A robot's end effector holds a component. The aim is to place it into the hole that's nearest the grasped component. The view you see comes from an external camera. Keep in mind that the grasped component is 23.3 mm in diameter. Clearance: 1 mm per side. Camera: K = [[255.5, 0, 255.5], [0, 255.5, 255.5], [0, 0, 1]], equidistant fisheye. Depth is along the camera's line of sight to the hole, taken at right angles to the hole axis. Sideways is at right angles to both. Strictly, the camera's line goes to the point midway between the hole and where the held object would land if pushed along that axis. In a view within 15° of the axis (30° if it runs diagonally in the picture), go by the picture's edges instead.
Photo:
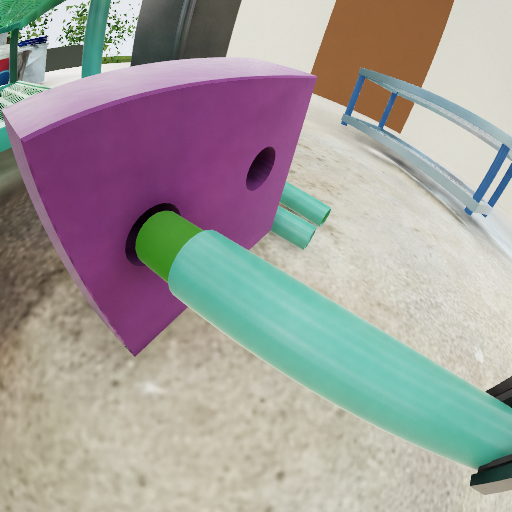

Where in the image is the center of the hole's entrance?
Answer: (154, 235)
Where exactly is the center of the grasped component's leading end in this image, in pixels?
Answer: (157, 236)
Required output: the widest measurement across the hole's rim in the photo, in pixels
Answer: 73 px
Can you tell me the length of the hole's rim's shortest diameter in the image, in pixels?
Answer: 43 px
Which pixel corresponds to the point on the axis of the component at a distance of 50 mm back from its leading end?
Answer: (284, 322)
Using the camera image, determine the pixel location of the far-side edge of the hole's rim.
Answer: (169, 247)
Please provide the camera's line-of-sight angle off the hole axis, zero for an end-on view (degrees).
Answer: 53.6°
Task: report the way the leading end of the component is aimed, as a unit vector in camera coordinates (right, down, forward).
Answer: [-0.82, -0.49, 0.30]
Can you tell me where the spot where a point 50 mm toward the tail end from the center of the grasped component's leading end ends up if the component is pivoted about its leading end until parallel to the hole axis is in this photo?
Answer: (280, 329)
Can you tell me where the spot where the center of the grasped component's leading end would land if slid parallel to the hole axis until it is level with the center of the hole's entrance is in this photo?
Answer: (153, 232)
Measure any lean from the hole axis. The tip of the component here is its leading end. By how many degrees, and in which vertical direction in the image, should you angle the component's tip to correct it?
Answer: 2.3° up
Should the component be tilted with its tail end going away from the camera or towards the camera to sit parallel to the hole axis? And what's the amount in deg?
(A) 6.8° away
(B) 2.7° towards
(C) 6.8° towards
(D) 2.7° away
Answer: D
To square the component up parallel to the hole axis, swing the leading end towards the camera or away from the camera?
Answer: towards
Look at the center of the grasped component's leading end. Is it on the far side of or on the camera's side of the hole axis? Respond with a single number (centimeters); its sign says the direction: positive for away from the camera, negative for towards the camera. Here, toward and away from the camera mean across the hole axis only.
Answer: -0.17
